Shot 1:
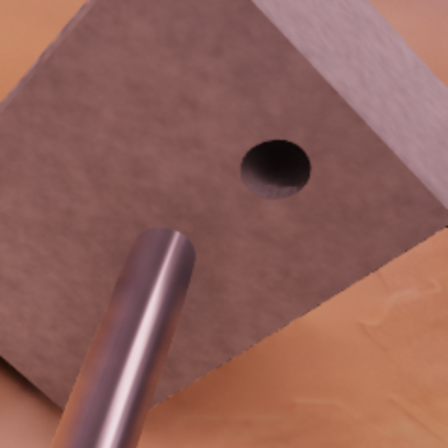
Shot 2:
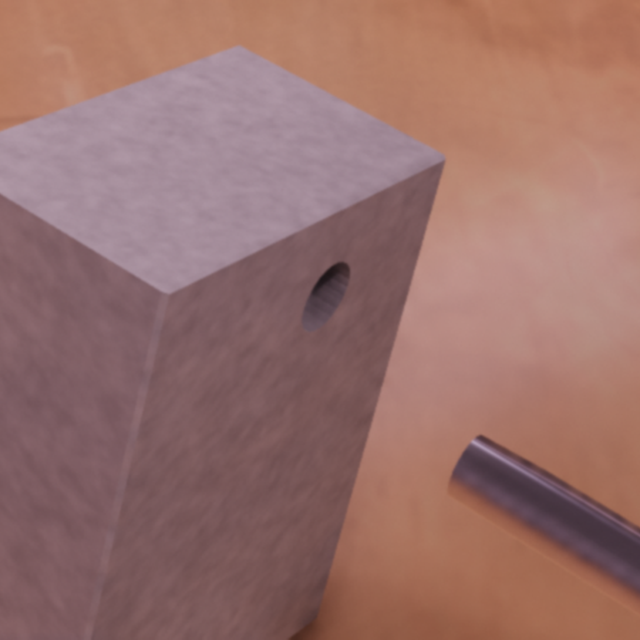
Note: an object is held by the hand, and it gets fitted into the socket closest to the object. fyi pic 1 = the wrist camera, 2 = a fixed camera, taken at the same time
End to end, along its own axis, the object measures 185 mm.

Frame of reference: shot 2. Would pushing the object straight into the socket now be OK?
No. Swing the object's rear end 5.2° toward the camera, pivoting on its leading end. Shift the object 8.4 mm up in the image and 4.2 mm away from the camera. Then guide it straight in.
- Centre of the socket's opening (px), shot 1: (274, 170)
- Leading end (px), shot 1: (163, 254)
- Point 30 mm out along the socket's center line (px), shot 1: (234, 294)
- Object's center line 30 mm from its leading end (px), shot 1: (103, 437)
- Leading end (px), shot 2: (465, 465)
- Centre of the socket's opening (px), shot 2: (326, 296)
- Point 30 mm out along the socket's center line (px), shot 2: (535, 419)
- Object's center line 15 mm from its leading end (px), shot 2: (581, 532)
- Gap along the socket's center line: 27.0 mm
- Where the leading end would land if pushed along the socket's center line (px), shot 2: (276, 351)
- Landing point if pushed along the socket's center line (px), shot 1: (209, 149)
